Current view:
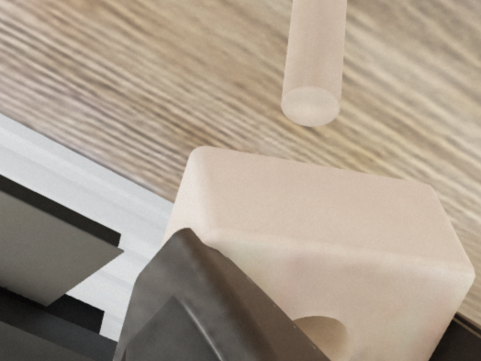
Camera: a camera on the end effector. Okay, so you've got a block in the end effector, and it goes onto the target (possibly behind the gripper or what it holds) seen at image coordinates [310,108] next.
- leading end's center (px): (281, 259)
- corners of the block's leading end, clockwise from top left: (193, 141), (437, 184), (352, 353), (131, 329)
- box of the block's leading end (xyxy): [131, 141, 437, 353]
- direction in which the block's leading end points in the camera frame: [-0.16, -0.58, 0.80]
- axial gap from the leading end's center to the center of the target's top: 31 mm
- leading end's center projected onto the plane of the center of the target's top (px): (300, 76)
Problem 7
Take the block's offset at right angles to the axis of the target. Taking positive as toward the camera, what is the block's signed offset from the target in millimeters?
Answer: +7 mm
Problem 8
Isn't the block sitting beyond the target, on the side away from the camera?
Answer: No
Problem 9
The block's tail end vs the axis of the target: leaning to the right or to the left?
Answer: right
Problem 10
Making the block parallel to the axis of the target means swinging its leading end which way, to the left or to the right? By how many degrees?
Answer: right, 14°
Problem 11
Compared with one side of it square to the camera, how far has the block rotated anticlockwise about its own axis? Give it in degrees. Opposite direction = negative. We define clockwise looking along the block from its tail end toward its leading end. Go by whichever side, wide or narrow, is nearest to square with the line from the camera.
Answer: -30
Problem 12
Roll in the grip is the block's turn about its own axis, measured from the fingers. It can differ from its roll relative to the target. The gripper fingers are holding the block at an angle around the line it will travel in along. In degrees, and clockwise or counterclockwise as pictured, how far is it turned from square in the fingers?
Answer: 10 degrees, counterclockwise
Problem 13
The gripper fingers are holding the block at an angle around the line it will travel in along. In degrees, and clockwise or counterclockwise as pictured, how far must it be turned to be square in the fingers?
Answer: 10 degrees, clockwise
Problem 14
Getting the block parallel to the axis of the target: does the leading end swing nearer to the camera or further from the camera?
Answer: nearer
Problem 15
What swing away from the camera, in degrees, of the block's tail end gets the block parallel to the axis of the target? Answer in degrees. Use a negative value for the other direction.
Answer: 17
